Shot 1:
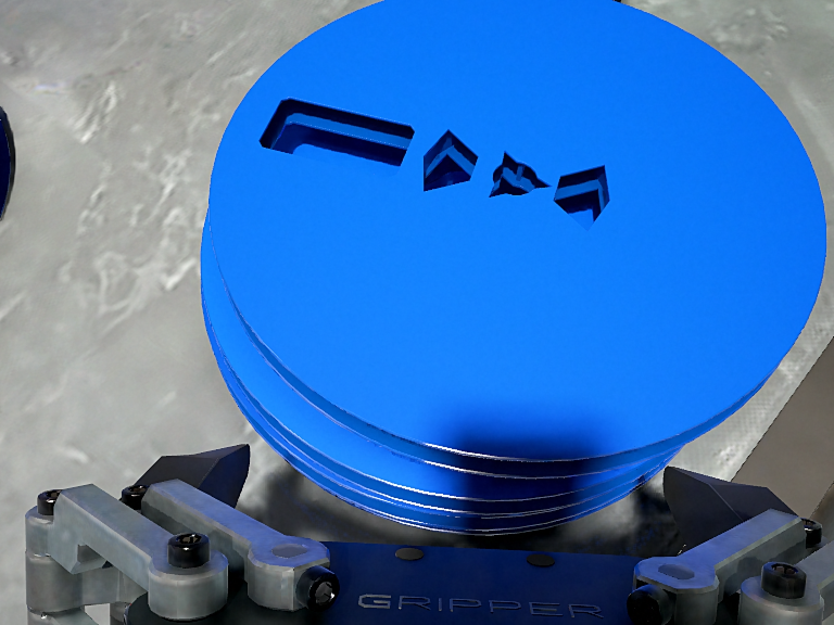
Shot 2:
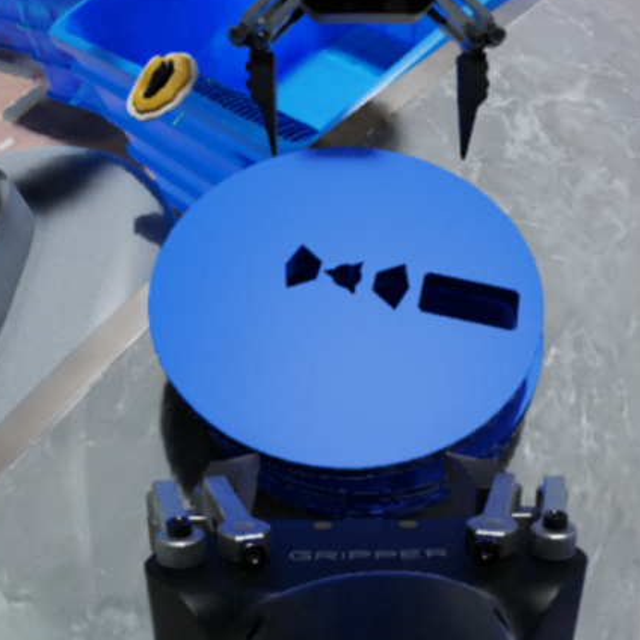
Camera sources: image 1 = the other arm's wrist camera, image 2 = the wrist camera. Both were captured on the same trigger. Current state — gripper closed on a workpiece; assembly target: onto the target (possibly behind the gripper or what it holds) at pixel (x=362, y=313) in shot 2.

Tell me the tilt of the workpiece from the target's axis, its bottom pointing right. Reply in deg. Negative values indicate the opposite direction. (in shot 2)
0
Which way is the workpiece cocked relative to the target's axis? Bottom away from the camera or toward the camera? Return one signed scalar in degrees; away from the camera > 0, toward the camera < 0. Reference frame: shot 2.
1
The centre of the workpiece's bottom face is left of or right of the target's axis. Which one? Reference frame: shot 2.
Left
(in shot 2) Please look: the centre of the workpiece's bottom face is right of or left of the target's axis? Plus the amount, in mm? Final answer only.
Left, 8.0 mm
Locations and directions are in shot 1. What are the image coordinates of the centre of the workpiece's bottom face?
(511, 203)
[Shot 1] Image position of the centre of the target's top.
(480, 234)
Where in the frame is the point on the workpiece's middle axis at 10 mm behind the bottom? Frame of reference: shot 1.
(514, 181)
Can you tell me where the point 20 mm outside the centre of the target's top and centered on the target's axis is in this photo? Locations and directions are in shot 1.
(485, 194)
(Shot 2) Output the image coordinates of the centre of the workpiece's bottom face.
(346, 291)
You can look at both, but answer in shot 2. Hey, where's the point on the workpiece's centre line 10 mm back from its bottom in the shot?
(346, 277)
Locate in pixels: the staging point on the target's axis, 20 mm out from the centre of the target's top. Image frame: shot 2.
(364, 288)
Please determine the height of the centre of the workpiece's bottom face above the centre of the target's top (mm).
17.1 mm
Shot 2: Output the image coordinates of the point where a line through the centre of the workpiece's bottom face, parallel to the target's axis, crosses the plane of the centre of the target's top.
(346, 312)
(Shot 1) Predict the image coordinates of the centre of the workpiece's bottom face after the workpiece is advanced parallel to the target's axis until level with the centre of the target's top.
(505, 237)
